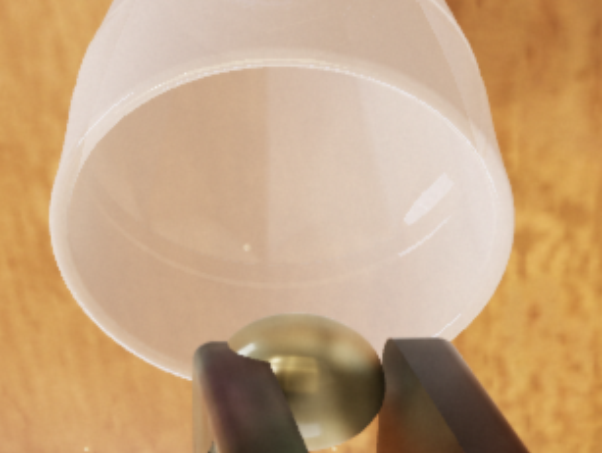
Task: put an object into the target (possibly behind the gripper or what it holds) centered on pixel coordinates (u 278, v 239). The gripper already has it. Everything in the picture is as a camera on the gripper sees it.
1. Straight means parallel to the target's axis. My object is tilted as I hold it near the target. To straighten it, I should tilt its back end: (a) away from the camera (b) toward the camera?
b

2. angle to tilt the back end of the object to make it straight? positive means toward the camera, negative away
+4°

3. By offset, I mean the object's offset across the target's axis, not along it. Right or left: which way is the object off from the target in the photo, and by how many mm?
Right, 1.9 mm
